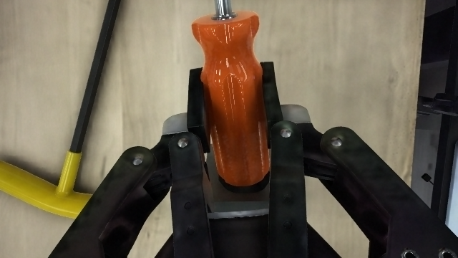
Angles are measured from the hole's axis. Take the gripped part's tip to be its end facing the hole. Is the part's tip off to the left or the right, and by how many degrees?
The right, 5°

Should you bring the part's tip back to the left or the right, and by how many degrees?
The left, 5°

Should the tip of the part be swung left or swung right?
It should be swung left.
